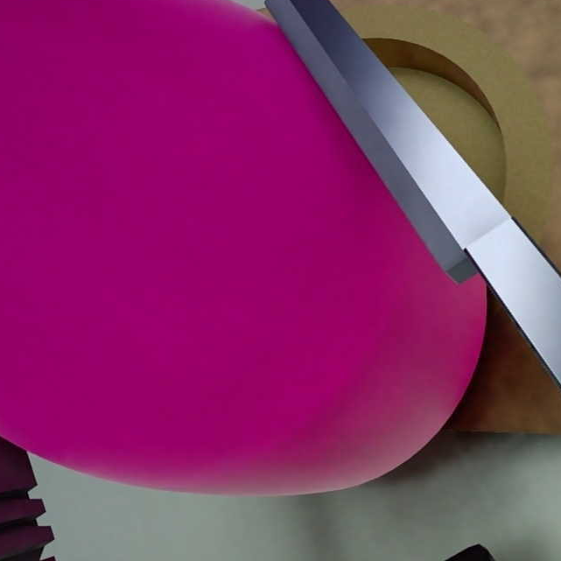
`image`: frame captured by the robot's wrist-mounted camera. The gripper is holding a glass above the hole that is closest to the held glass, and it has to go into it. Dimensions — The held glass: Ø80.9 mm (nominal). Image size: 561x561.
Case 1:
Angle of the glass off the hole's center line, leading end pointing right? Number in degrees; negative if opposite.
0
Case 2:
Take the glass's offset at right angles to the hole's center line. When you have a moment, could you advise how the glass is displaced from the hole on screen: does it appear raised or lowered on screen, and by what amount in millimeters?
Lowered, 32 mm
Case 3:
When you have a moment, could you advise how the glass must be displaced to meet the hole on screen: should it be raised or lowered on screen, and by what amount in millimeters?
Raised, 32 mm
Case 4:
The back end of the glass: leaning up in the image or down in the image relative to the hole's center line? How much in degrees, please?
1° up
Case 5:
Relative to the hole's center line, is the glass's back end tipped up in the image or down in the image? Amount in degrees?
1° up
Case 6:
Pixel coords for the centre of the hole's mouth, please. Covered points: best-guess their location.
x=339, y=181
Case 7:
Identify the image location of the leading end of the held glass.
x=309, y=303
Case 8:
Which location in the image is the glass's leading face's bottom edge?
x=307, y=492
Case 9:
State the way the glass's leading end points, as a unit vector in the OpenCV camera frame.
[0.41, 0.31, 0.86]
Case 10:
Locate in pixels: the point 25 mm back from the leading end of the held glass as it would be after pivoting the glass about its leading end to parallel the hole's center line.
x=258, y=280
